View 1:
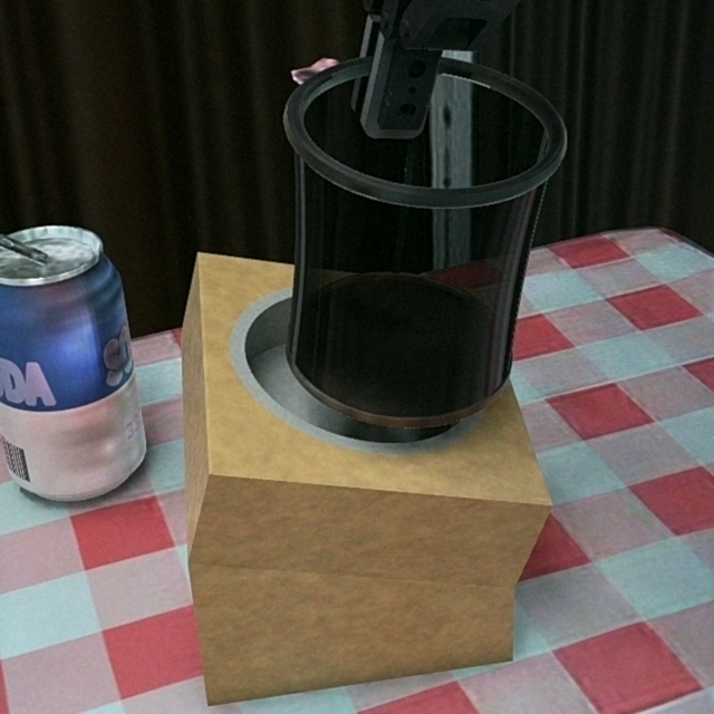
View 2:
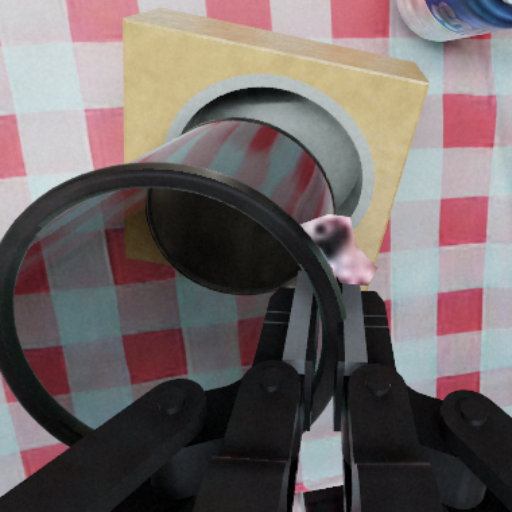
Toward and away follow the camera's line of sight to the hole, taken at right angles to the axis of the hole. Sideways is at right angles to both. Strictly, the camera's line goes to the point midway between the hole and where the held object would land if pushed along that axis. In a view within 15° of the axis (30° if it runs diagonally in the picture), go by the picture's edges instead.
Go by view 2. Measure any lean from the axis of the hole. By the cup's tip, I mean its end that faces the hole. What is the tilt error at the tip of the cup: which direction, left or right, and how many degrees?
Right, 4°
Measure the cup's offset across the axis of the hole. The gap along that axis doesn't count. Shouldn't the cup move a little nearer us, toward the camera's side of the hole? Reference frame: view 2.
Yes
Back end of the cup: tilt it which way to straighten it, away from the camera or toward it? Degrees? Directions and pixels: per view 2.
Away from the camera, 10°
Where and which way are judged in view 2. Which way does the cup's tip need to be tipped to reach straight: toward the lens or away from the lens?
Toward the lens, by 10°.
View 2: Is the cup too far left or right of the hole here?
left
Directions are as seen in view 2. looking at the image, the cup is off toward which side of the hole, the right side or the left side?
the left side
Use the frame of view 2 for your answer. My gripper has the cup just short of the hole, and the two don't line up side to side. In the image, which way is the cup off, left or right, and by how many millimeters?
Left, 7 mm
